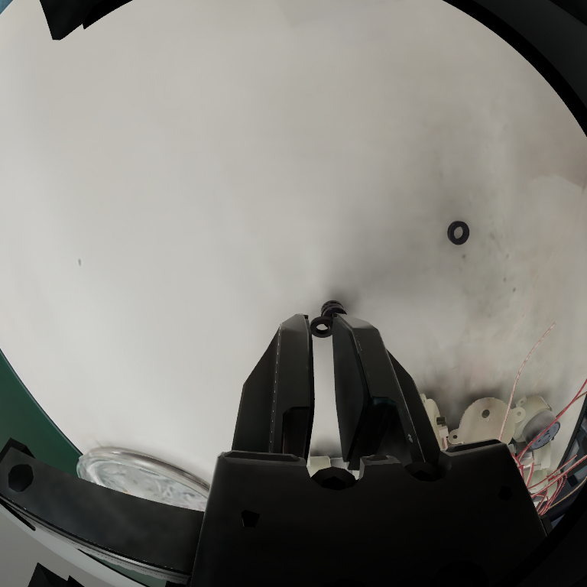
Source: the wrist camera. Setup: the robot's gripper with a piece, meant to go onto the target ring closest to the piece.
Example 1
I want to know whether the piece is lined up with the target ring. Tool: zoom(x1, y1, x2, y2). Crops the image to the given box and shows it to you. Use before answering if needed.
zoom(280, 270, 380, 370)
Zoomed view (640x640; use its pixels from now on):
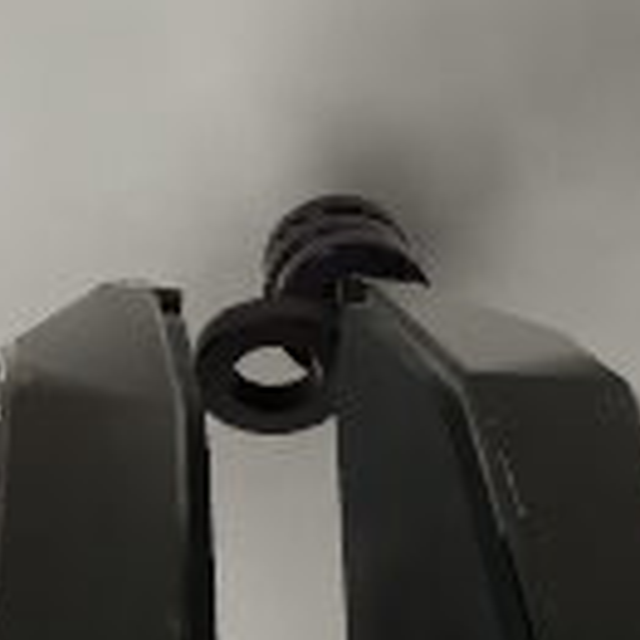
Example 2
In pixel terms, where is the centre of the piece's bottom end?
(274, 354)
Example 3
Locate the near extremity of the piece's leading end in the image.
(261, 293)
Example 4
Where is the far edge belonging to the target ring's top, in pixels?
(366, 386)
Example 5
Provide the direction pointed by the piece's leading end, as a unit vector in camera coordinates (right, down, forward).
[0.03, -0.62, 0.79]
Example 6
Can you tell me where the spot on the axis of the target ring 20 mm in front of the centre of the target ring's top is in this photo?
(394, 506)
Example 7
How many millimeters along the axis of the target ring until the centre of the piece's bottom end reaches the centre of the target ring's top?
3.2 mm
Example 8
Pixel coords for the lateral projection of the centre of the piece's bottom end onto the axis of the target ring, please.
(361, 343)
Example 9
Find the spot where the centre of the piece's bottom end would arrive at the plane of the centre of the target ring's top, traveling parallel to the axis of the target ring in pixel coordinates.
(271, 327)
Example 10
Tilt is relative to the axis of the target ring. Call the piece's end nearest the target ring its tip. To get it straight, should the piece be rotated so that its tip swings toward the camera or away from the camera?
Away from the camera
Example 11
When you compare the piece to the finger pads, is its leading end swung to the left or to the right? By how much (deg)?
Unclear from this view: probably between 6 deg left and 25 deg right. A closer look or another angle would help.
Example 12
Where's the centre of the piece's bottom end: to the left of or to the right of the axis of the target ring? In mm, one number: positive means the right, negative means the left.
-5.0
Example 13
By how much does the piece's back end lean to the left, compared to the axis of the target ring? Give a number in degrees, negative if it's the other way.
3
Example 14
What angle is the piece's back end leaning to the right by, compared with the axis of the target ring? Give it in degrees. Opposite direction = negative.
-3
